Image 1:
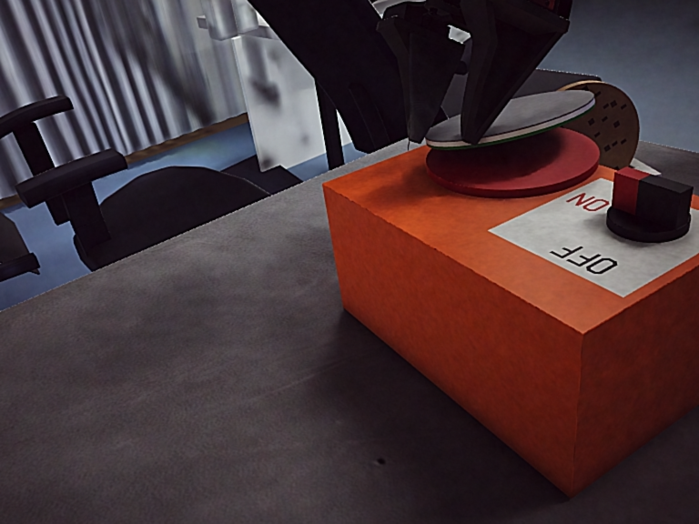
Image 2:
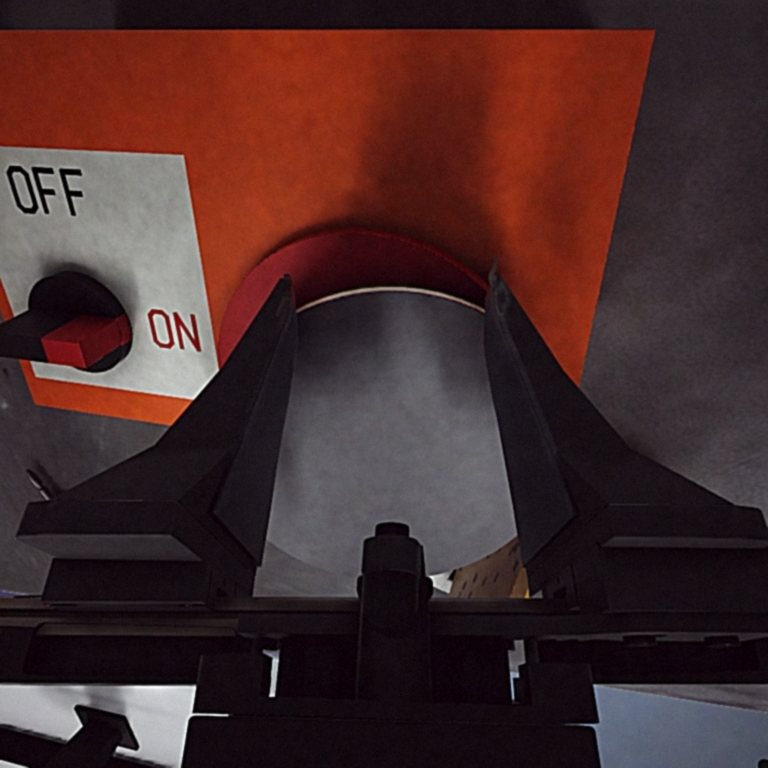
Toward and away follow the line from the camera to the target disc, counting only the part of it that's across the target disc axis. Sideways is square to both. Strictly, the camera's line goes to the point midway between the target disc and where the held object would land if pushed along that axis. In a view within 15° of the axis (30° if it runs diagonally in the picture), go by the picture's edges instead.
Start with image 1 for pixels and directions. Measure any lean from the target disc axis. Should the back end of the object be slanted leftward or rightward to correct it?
It should be slanted rightward.
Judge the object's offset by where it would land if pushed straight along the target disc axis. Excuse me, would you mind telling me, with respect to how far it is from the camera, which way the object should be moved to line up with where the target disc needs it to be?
Nearer the camera
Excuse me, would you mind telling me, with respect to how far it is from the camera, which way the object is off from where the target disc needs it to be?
Too far from the camera
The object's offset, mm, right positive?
-1.5 mm
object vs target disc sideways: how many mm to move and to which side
1.5 mm, right
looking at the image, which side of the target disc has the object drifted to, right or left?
left
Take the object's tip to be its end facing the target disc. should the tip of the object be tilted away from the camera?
yes
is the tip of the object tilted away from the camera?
no
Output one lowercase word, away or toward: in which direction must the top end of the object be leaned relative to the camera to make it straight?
toward
